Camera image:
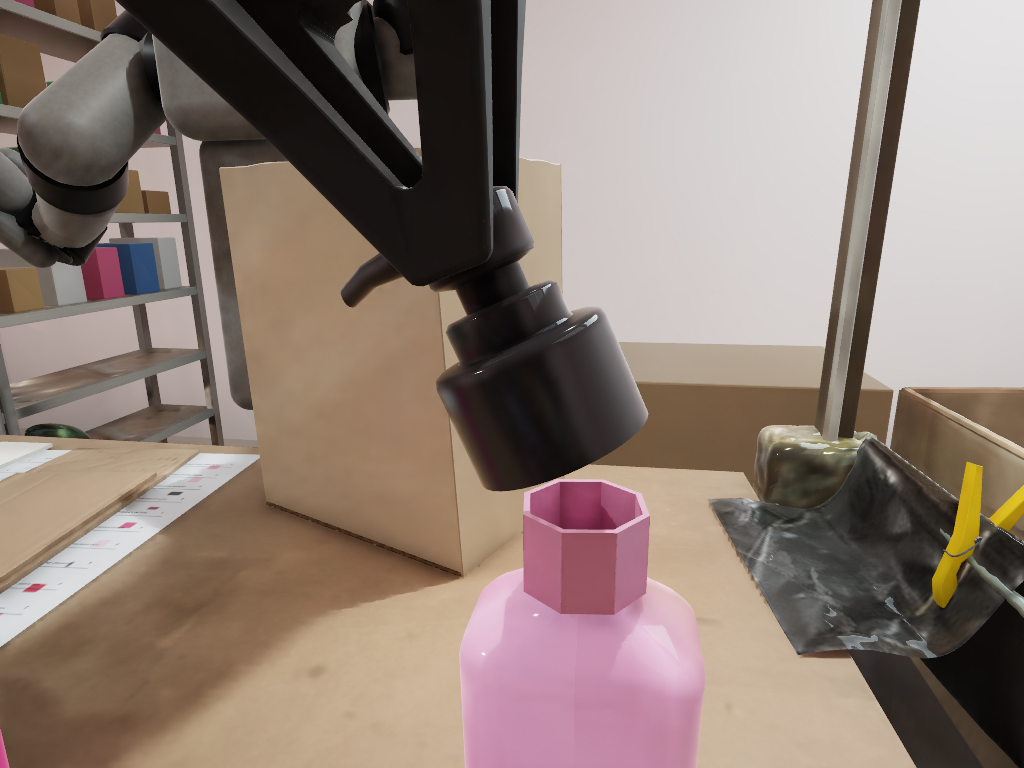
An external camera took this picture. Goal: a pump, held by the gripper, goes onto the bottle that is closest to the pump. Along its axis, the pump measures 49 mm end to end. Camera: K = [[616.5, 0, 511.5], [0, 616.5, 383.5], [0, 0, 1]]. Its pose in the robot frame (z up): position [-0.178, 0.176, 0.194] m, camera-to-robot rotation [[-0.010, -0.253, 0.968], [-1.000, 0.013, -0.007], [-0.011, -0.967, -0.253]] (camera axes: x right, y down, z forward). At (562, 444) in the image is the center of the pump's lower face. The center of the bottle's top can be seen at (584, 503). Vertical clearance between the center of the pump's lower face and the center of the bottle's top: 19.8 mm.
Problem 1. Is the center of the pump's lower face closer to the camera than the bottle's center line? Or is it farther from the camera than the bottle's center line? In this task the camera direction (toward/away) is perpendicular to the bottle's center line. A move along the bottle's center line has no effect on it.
closer

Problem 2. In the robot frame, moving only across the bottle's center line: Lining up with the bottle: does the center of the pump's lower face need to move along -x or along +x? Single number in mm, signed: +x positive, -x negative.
+14.9

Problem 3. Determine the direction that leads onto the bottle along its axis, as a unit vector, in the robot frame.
[0.00, 0.00, -1.00]

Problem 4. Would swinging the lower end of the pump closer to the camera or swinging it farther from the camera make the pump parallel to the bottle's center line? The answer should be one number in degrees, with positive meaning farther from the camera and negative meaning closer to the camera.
+2

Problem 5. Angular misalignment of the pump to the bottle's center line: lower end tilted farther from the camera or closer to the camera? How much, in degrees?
closer, 2 degrees

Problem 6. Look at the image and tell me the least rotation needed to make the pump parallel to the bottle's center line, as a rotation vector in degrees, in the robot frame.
[24, -5, 0]

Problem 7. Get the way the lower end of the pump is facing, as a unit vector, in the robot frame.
[-0.08, -0.40, -0.91]

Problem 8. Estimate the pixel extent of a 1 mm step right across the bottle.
4.4

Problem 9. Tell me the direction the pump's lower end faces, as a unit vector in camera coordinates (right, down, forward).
[0.41, 0.90, 0.15]

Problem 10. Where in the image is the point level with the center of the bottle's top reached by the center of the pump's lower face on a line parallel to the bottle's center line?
(561, 536)

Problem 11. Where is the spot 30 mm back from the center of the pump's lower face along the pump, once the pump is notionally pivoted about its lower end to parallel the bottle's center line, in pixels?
(564, 291)

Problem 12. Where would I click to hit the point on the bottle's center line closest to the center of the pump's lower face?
(586, 420)
